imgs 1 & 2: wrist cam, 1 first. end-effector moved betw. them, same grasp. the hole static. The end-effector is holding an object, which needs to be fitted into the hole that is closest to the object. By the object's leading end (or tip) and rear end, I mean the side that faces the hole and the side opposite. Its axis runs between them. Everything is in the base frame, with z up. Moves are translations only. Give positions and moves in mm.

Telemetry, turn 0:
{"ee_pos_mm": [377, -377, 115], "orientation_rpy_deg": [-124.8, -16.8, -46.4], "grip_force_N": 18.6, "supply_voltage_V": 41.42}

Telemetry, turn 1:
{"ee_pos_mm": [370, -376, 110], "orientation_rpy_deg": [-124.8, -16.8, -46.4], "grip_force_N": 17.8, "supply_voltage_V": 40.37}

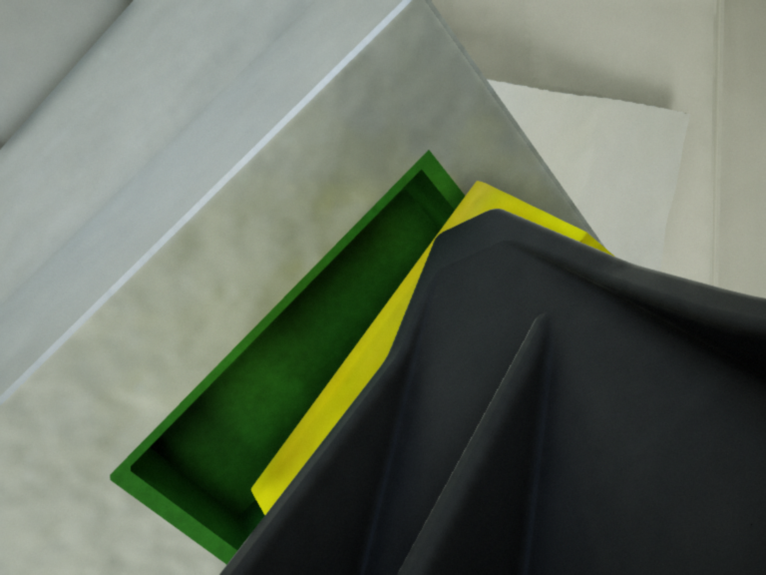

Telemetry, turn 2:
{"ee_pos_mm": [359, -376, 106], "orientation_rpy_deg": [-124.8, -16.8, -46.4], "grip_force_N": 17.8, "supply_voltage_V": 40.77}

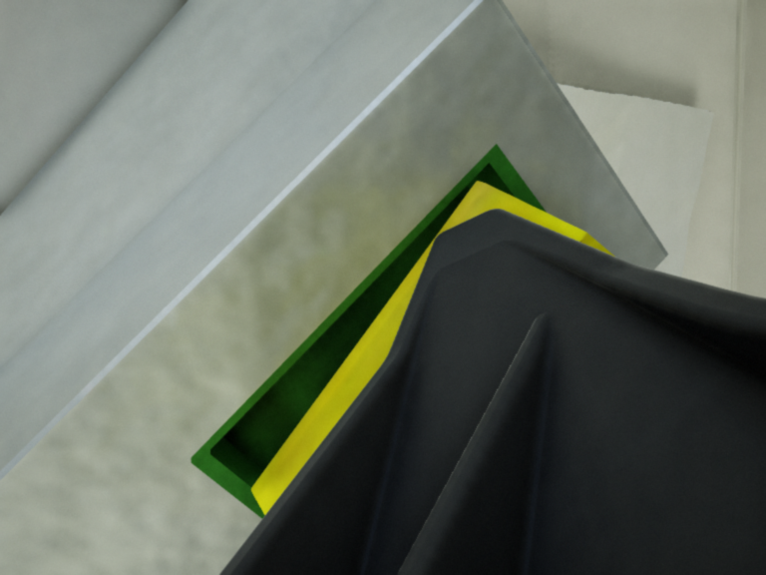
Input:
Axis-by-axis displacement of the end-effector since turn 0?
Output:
[-18, 1, -9]
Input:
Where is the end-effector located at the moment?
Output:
[359, -376, 106]
